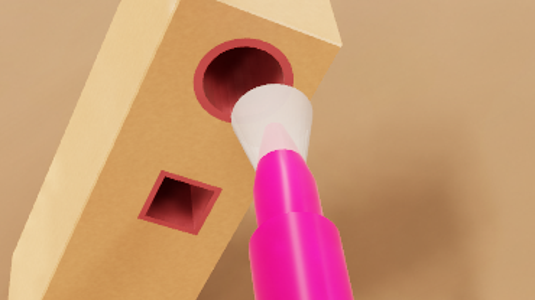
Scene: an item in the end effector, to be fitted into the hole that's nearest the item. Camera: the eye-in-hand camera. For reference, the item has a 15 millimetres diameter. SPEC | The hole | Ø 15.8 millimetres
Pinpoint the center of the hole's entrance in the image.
[243, 82]

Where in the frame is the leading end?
[270, 110]

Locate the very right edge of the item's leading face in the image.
[308, 104]

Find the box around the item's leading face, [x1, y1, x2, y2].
[233, 79, 308, 139]

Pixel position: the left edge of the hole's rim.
[203, 89]

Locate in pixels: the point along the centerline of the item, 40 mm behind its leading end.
[298, 267]

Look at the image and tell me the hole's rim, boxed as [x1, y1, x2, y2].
[202, 46, 284, 116]

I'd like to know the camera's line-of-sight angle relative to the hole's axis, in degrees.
33°

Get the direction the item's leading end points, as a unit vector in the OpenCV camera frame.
[-0.12, -0.72, 0.69]

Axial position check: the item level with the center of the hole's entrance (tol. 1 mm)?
no

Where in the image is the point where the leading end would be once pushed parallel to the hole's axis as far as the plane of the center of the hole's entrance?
[263, 70]

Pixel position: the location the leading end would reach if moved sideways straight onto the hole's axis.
[250, 122]

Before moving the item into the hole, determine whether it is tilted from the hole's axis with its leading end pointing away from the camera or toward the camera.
toward

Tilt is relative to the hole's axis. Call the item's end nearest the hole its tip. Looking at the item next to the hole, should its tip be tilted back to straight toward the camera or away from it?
Its tip should be tilted back away from the camera.

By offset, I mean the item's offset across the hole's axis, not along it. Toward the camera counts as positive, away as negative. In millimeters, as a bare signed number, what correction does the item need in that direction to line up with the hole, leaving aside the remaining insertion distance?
-2

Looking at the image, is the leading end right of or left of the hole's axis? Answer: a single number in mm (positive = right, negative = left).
4

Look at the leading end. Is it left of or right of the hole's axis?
right
